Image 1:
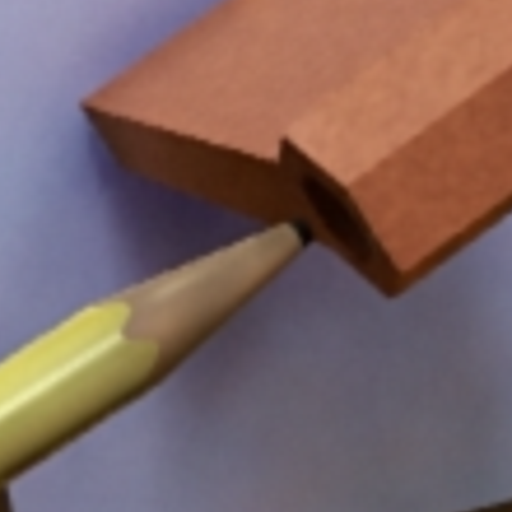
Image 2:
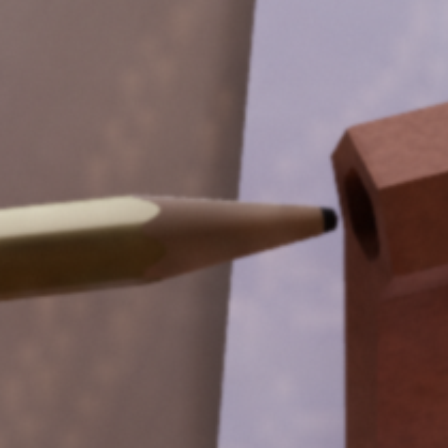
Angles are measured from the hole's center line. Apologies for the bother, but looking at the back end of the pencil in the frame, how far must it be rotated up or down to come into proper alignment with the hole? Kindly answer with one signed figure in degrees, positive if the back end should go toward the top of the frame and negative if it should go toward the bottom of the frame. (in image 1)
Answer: -3.0°

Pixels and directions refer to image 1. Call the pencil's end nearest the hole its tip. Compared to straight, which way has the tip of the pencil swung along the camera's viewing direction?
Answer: Away from the camera
